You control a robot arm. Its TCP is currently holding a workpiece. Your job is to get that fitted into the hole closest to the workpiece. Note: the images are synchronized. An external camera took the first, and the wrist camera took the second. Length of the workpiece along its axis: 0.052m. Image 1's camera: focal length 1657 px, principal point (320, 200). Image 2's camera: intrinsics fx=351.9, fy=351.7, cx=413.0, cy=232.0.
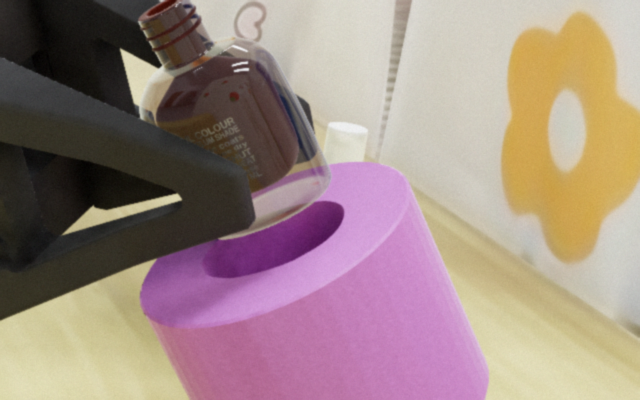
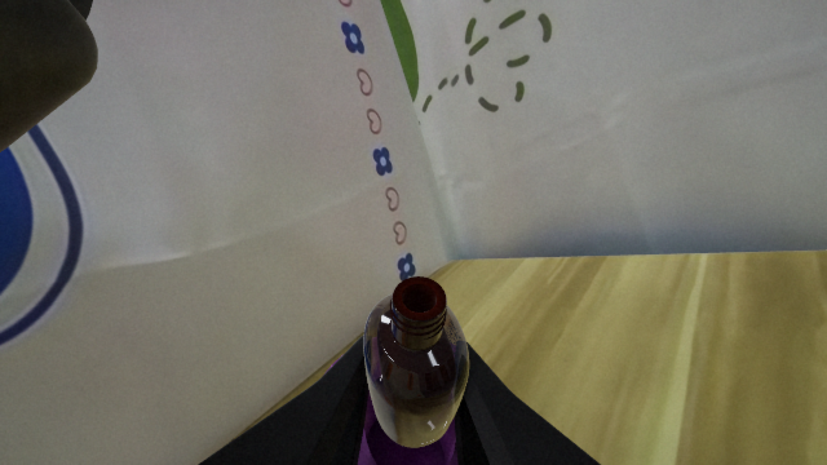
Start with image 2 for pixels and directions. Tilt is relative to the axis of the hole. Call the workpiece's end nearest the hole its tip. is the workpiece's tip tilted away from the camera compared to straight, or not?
yes
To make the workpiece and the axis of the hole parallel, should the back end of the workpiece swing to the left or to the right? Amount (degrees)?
Right, 0.6°
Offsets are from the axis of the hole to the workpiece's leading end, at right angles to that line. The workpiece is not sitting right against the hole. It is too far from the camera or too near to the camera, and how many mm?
Too far from the camera, by 4.2 mm.
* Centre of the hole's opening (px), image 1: (272, 238)
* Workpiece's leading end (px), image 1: (272, 207)
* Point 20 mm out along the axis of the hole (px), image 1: (237, 165)
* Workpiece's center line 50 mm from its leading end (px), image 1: (167, 16)
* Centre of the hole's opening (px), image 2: (408, 418)
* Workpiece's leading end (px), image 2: (411, 393)
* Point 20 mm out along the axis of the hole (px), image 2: (412, 388)
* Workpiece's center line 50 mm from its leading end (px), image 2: (418, 303)
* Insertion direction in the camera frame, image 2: [-0.06, 0.78, 0.62]
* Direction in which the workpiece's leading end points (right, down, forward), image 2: [-0.04, 0.72, 0.69]
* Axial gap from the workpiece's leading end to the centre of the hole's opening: 8.3 mm
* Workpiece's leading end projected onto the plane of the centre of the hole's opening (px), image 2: (409, 406)
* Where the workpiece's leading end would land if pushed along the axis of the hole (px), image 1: (286, 237)
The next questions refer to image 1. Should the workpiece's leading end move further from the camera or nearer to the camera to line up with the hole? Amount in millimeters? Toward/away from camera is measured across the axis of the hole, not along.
Further, 2.9 mm
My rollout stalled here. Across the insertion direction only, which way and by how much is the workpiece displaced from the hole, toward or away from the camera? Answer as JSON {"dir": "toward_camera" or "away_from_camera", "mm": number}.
{"dir": "toward_camera", "mm": 2.9}
